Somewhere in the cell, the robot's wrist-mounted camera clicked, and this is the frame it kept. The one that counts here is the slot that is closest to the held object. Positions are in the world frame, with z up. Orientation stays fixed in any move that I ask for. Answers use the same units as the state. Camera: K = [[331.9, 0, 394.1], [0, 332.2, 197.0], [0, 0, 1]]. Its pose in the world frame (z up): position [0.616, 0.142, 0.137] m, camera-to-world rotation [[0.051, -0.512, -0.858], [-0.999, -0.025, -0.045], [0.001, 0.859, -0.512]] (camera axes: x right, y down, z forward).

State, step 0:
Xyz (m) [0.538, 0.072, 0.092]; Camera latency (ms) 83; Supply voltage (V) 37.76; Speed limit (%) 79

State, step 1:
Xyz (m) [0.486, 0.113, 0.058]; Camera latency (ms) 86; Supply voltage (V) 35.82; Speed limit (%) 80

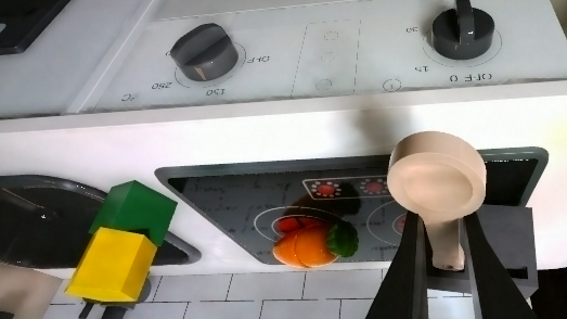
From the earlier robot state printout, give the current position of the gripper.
[0.486, 0.113, 0.058]
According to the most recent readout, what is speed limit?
80%
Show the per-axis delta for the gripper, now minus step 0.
[-0.052, 0.041, -0.034]
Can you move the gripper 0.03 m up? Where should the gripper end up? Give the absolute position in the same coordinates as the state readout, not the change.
[0.486, 0.113, 0.088]
